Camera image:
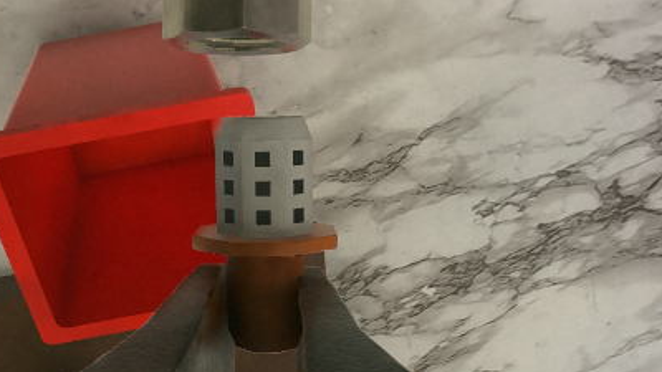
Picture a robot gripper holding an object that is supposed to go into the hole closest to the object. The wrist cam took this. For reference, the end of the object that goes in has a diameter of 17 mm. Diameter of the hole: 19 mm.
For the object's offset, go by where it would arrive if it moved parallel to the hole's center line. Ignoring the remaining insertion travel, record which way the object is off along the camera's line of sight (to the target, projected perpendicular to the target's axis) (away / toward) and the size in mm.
Toward, 7.7 mm
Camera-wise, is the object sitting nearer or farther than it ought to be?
nearer
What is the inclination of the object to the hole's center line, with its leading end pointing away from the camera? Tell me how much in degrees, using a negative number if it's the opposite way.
-4.1
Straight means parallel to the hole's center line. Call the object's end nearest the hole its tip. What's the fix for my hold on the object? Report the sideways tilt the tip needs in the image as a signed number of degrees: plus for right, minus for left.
1.7°
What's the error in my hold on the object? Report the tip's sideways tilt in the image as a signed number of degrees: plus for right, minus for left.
-1.7°
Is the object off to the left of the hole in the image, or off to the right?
It's off to the right.
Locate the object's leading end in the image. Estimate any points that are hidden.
[264, 116]
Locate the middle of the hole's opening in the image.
[237, 46]
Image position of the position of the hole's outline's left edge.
[186, 45]
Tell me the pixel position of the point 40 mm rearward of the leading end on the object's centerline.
[266, 334]
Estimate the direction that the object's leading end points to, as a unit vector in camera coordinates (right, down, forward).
[-0.02, -0.99, -0.15]
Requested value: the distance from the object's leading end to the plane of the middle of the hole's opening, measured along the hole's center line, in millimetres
13.4 mm
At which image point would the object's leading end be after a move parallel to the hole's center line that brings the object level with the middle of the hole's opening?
[265, 40]
